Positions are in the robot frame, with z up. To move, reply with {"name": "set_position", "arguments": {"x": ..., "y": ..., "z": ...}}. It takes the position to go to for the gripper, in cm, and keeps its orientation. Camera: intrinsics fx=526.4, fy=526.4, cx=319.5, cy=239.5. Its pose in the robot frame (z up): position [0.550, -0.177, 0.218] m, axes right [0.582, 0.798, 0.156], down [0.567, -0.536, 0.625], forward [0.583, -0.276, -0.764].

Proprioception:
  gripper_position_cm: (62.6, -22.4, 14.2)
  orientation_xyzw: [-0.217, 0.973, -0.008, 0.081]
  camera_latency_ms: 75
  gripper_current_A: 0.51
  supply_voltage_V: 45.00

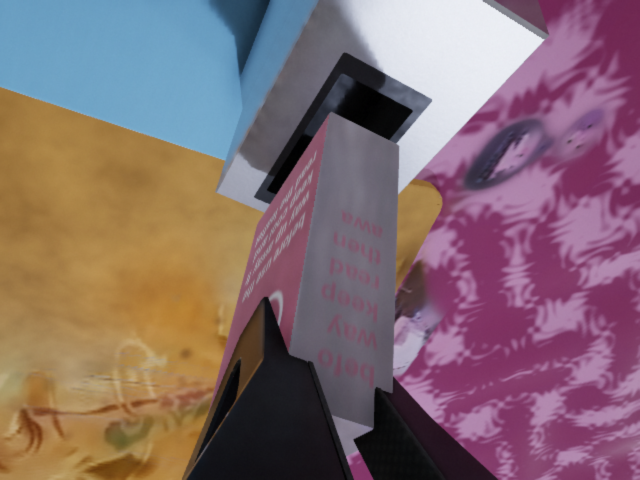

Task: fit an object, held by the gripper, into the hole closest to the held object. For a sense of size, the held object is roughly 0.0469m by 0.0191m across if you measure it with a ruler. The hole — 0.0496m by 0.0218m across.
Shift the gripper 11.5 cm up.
{"name": "set_position", "arguments": {"x": 62.6, "y": -22.4, "z": 25.7}}
